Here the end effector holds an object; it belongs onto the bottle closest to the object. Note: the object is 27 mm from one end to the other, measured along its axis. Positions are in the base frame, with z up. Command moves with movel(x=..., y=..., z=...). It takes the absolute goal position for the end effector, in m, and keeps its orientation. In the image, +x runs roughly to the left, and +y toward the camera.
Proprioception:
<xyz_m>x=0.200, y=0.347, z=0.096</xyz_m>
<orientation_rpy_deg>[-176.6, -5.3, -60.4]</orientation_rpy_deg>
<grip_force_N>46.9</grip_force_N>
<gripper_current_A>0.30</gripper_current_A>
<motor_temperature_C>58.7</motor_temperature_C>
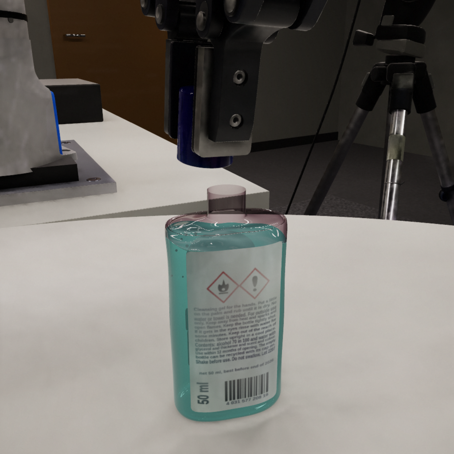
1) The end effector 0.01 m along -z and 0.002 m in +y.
movel(x=0.200, y=0.349, z=0.086)
